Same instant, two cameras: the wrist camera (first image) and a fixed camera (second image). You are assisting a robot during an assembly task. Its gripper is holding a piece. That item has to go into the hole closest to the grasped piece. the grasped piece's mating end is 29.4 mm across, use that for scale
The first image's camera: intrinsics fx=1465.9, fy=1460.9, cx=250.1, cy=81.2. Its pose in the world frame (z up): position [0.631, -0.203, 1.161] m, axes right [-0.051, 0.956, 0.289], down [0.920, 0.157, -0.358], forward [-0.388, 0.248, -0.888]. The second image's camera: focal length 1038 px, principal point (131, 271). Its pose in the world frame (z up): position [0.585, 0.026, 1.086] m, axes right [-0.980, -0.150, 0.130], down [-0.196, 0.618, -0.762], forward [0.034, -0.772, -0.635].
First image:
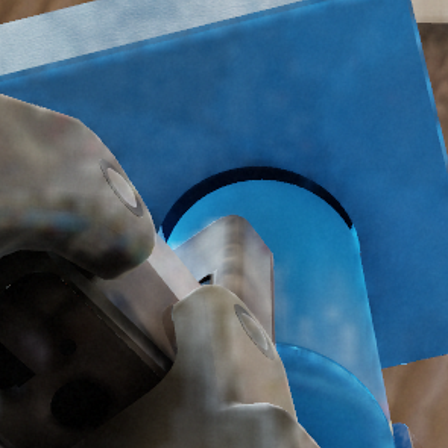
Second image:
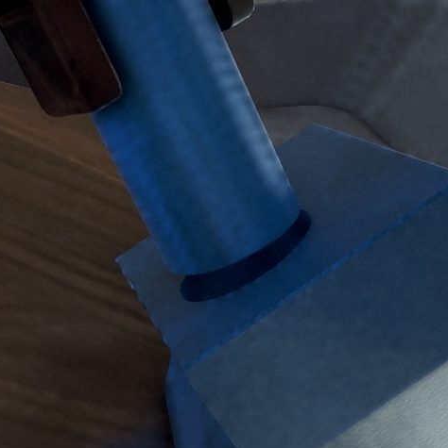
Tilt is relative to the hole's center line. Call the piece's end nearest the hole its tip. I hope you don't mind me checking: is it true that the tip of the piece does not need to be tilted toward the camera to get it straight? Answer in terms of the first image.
No
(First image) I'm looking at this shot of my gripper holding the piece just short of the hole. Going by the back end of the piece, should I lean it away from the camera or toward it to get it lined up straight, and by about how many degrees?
Away from the camera, 7°
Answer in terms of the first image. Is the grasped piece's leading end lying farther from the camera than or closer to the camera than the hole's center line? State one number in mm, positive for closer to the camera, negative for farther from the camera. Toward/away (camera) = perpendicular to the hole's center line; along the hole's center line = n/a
0.1
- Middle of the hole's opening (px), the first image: (257, 261)
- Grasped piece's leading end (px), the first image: (261, 274)
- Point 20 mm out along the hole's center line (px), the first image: (258, 327)
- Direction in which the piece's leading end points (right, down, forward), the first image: [0.01, -0.22, 0.97]
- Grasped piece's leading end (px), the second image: (233, 237)
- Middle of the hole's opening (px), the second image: (244, 254)
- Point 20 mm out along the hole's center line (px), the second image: (192, 174)
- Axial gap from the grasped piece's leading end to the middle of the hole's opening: 4.6 mm
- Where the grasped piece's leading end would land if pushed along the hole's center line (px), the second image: (244, 255)
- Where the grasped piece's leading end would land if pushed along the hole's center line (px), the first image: (261, 260)
